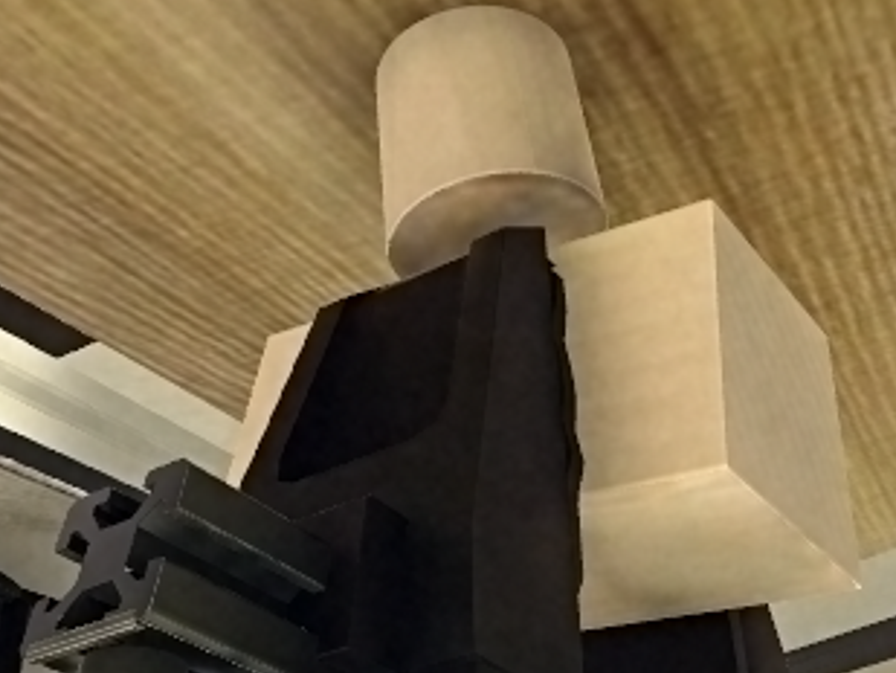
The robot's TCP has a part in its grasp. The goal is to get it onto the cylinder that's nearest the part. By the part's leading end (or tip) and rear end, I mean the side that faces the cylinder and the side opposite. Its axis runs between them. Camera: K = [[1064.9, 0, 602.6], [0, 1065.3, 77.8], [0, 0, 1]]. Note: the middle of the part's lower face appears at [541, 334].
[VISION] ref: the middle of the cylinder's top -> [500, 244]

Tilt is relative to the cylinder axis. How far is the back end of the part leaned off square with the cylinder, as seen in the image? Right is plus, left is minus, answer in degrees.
-14°
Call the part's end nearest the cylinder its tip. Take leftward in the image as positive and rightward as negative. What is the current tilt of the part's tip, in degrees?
-14°
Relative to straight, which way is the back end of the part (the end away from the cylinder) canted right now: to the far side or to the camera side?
Camera side
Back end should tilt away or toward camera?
away
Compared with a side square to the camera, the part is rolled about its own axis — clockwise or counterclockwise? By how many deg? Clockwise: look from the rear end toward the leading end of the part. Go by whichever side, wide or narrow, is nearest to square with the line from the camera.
counterclockwise, 36°
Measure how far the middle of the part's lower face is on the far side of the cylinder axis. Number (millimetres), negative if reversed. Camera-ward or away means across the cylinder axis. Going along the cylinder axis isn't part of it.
+0.1
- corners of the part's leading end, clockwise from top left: [267, 334], [718, 192], [828, 335], [412, 437]
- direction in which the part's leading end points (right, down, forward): [0.05, -0.71, 0.71]
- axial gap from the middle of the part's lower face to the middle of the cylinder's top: 14.0 mm
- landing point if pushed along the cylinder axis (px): [525, 240]
